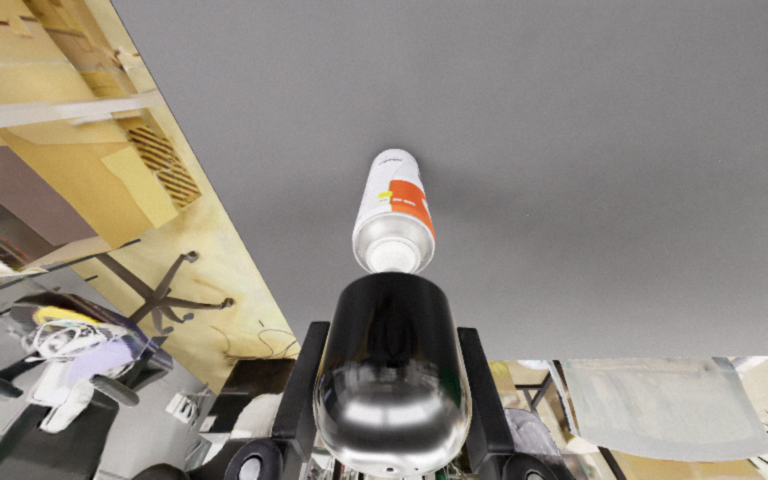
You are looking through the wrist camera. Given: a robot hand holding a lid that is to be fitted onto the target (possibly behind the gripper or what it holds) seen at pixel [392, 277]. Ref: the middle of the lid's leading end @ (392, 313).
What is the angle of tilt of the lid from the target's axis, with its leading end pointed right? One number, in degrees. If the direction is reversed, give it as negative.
0

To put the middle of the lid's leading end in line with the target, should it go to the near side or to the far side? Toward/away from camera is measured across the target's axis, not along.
near side

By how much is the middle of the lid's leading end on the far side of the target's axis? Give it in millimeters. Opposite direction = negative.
+3

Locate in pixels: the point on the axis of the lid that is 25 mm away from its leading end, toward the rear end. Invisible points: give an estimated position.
(391, 368)

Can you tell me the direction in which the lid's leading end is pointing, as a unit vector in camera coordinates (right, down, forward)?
[0.05, -0.57, 0.82]

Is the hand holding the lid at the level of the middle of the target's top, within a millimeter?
no

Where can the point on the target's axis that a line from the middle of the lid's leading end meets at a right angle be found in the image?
(392, 309)

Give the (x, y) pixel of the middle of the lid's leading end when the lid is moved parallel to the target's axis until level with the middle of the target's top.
(393, 281)

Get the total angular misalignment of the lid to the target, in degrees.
0 degrees
